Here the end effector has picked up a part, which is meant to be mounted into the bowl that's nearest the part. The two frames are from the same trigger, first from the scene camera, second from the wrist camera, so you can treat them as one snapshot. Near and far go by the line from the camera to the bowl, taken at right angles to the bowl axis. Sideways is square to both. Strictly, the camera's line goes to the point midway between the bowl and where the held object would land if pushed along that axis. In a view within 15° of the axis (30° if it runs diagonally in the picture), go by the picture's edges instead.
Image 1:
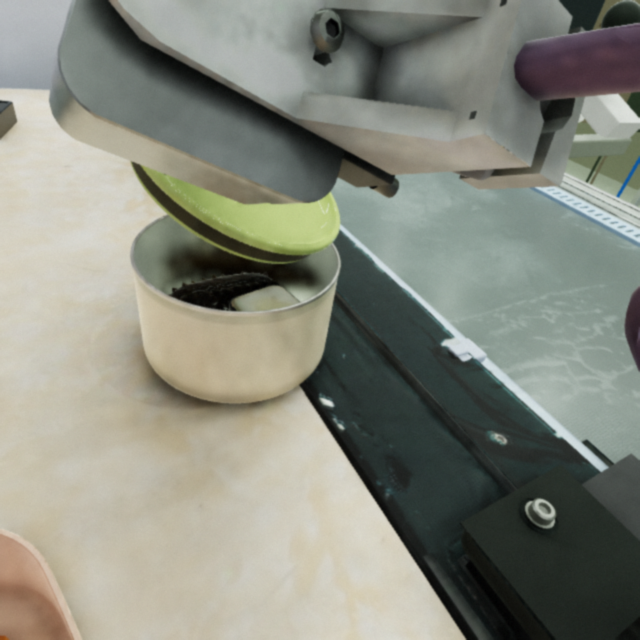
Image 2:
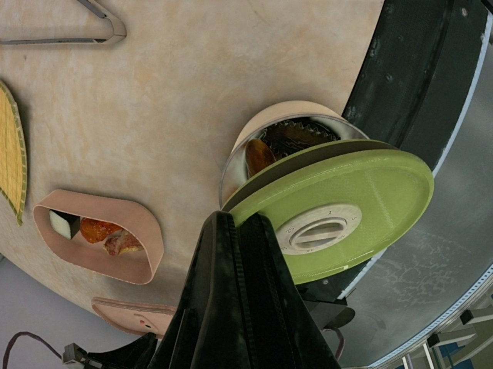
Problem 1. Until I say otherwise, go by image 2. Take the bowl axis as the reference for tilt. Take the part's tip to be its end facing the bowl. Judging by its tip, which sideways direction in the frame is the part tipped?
Left
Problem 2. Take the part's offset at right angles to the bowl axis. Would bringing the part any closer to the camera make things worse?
Yes
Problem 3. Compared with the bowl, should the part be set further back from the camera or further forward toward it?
Further back
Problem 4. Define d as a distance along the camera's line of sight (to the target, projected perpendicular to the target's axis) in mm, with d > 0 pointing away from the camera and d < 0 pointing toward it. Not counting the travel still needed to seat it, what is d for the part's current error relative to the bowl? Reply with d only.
-8
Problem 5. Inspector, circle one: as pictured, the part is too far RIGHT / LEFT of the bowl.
Right
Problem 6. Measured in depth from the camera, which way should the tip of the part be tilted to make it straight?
Away from the camera
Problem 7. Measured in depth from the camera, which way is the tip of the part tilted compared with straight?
Toward the camera
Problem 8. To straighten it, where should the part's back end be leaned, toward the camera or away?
It should be leaned toward the camera.
